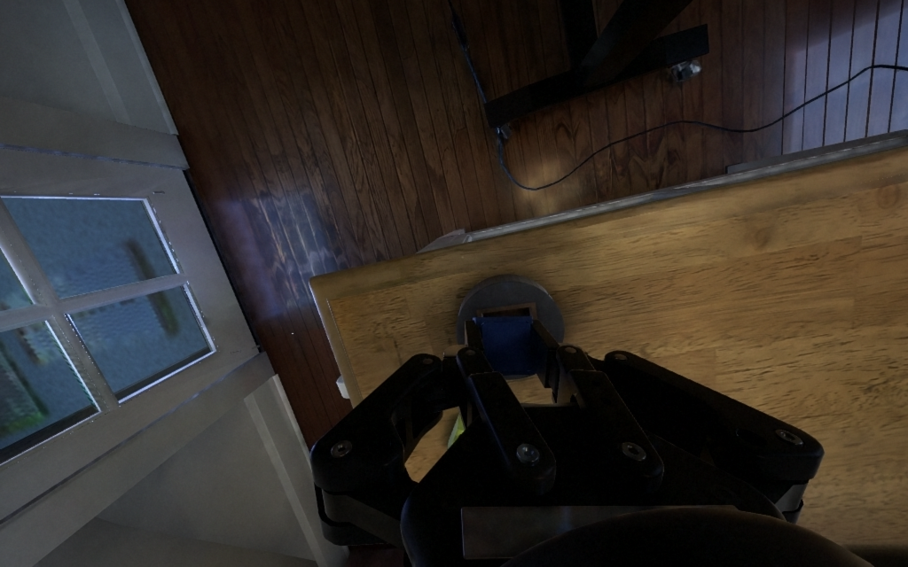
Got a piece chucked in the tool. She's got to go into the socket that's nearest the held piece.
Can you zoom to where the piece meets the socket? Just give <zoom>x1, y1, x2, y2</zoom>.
<zoom>400, 230, 560, 390</zoom>
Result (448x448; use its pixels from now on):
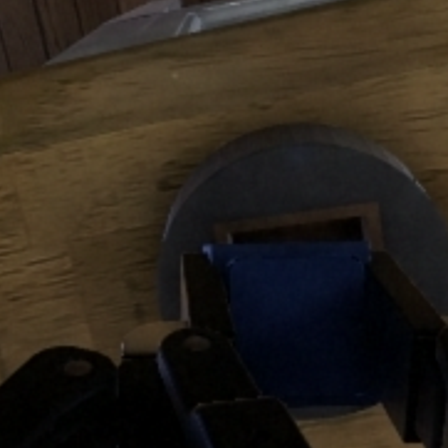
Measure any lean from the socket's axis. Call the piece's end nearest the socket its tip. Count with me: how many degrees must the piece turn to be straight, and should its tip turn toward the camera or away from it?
20 degrees, toward the camera.
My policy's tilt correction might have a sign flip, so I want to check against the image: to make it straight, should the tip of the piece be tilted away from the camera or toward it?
The tip should be tilted toward the camera.
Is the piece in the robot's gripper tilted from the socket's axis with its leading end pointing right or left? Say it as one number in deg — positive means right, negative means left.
-10
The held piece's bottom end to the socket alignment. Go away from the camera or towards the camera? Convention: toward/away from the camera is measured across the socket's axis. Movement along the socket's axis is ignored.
away
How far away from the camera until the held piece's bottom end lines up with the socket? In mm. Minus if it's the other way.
3
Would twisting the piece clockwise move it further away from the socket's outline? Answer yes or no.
Yes
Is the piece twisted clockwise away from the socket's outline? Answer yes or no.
Yes
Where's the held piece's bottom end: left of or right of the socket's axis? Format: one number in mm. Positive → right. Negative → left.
-7
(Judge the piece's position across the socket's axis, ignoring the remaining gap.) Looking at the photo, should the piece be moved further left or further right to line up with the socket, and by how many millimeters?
Further right, 7 mm
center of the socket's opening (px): (305, 288)
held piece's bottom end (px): (276, 315)
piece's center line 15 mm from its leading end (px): (290, 322)
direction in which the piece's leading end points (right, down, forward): [-0.02, 0.12, 0.99]
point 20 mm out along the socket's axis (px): (313, 327)
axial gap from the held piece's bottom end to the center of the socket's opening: 19 mm
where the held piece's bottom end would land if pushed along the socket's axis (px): (272, 280)
